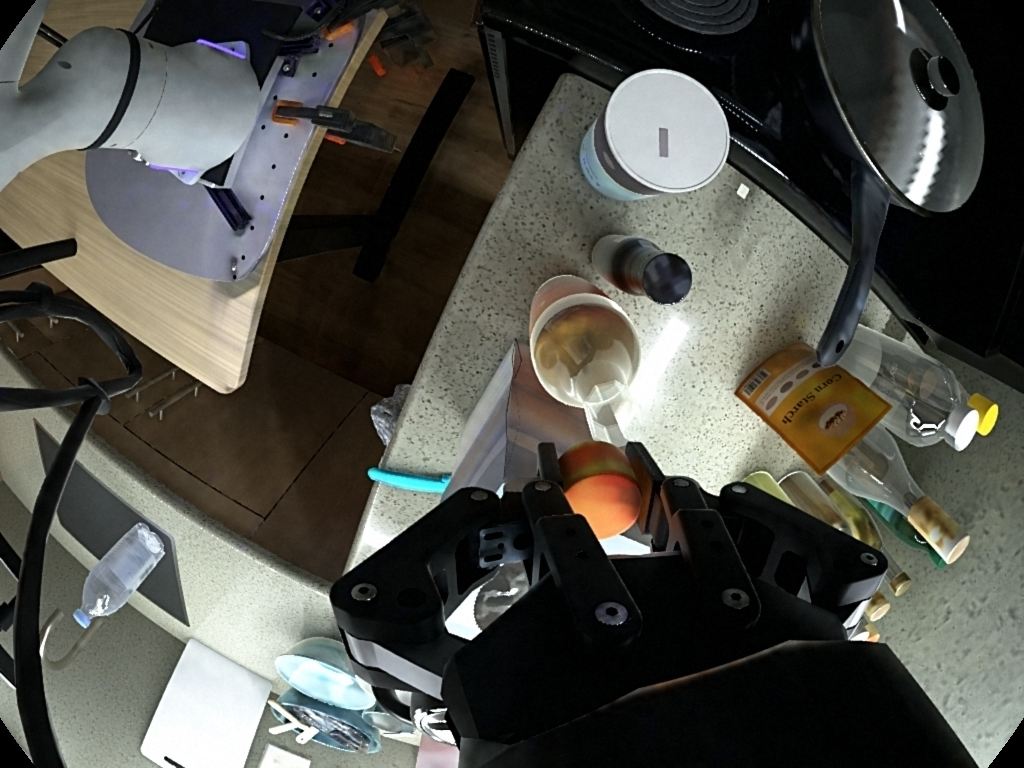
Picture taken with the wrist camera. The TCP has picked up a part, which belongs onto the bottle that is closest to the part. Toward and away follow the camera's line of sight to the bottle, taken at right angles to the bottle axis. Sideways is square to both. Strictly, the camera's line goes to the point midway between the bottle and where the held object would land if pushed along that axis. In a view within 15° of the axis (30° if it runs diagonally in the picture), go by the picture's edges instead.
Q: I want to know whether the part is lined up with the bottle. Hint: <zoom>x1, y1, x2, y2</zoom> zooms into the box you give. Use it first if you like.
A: <zoom>490, 340, 680, 530</zoom>
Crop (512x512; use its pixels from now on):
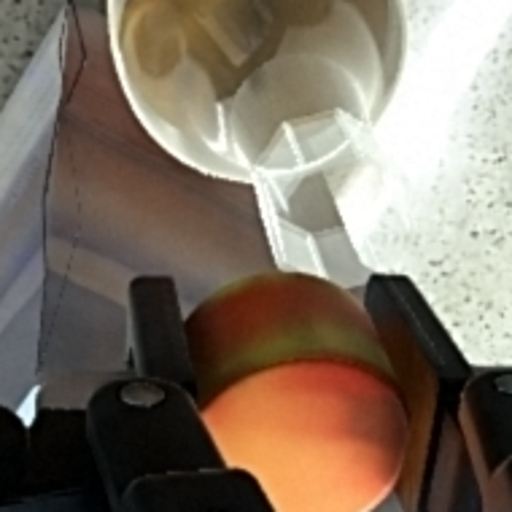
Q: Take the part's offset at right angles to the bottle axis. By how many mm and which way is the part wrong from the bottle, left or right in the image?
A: 17 mm left
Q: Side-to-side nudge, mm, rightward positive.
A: 17 mm
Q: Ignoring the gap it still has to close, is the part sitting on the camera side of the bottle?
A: No
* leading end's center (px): [273, 358]
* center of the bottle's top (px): [344, 224]
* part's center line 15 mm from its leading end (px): [288, 421]
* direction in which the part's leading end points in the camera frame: [0.02, -0.38, 0.92]
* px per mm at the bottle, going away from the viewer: 5.4
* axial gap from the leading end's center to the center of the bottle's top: 23 mm
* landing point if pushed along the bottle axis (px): [254, 280]
